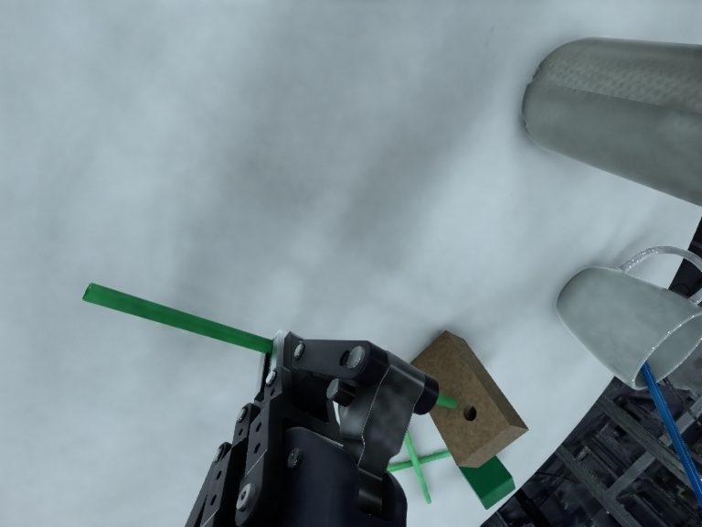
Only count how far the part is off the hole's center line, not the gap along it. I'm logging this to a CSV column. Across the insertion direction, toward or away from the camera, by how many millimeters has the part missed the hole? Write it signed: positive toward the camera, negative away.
-9
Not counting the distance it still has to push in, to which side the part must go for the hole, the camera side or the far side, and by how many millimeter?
To the camera side, 9 mm.
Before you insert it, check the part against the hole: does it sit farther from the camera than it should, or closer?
Farther
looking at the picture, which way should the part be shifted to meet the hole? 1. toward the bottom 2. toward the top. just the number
1
